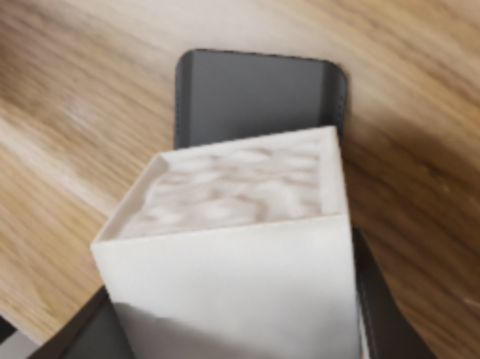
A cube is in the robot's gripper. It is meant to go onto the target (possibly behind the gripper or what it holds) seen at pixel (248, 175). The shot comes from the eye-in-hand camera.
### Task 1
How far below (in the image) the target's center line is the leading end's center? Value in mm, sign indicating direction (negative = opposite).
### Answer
2.1

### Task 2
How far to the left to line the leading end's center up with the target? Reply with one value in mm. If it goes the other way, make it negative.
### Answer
13.4

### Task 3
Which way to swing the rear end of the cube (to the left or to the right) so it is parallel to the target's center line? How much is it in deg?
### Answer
Left, 9°

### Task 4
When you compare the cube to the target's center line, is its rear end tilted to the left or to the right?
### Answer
Right

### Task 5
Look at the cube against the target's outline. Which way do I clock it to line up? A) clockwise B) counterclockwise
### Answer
A

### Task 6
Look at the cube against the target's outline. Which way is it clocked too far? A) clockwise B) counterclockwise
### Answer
B

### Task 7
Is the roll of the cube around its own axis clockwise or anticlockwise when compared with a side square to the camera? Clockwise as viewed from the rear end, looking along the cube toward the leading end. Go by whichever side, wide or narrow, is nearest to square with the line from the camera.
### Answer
Anticlockwise

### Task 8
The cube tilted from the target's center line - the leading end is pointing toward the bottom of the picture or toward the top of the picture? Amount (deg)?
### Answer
Up, 6°
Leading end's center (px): (260, 219)
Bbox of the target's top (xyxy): [181, 48, 330, 294]
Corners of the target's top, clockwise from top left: (187, 48), (330, 61), (301, 294), (181, 268)
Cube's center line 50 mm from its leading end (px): (238, 328)
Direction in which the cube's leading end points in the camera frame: [0.20, -0.47, 0.86]
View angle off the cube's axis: 30°
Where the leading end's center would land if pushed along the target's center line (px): (283, 185)
